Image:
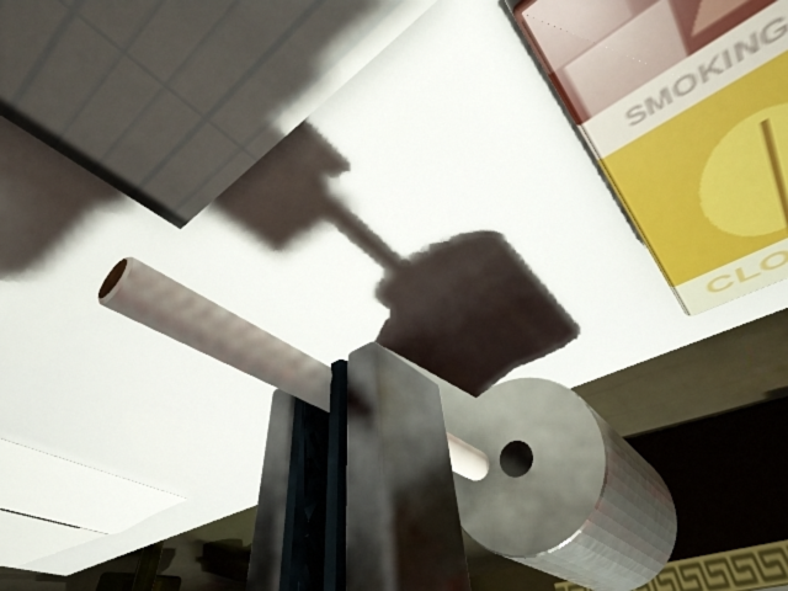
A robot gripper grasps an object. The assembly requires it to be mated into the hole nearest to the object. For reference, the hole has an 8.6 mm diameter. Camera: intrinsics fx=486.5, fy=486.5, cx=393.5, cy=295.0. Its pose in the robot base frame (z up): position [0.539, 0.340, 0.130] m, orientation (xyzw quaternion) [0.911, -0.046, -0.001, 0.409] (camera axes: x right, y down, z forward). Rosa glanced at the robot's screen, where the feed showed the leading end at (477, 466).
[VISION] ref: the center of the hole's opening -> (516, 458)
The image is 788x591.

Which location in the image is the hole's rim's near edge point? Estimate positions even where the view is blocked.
(531, 467)

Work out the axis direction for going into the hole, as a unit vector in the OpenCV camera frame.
[0.62, 0.50, 0.60]

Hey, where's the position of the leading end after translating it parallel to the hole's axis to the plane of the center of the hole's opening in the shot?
(489, 472)

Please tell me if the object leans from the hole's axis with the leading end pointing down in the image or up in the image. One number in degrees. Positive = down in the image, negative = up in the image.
-1

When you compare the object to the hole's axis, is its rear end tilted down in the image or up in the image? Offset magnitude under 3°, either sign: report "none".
none

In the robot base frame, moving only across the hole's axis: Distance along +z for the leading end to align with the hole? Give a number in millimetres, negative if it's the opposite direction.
-1.4

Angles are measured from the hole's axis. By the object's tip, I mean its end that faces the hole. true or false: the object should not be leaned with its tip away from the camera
true

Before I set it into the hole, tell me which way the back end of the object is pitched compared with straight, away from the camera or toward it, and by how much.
Toward the camera by 2°

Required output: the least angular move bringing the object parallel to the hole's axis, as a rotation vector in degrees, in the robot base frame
[-2, -1, 0]

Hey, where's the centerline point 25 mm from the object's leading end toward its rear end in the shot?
(415, 434)

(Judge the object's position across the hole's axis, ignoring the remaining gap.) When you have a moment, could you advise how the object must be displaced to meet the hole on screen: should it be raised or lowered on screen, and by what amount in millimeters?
Raised, 6.2 mm

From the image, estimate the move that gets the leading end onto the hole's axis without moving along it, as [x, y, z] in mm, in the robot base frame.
[6.3, 4.1, -1.4]

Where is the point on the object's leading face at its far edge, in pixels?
(466, 459)

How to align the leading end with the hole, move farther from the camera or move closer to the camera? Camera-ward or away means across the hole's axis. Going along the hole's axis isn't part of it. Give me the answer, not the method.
closer

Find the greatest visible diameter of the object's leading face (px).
30

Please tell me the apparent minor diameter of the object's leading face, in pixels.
25

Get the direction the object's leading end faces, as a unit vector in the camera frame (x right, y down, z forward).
[0.61, 0.48, 0.63]
